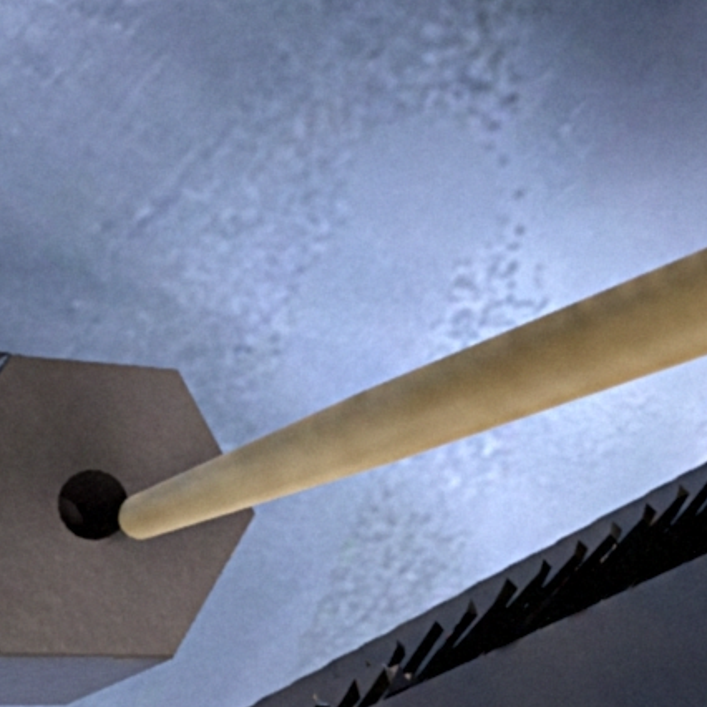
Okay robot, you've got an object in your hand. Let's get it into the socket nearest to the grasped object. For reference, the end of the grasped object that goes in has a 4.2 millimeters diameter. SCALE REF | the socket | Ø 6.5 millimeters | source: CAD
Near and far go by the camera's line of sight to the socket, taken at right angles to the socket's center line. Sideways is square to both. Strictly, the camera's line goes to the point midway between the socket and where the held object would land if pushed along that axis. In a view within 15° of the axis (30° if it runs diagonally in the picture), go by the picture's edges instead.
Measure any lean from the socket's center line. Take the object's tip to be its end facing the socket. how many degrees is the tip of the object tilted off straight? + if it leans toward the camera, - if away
-5°
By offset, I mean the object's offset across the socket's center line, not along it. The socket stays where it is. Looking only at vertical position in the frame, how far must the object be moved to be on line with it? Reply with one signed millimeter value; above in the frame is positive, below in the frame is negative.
+2.9 mm
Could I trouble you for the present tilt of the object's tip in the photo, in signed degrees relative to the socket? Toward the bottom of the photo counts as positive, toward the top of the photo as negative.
-3°
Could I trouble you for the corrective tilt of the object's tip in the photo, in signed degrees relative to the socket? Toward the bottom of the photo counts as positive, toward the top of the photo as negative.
+3°
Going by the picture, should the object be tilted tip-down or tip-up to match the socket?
tip-down
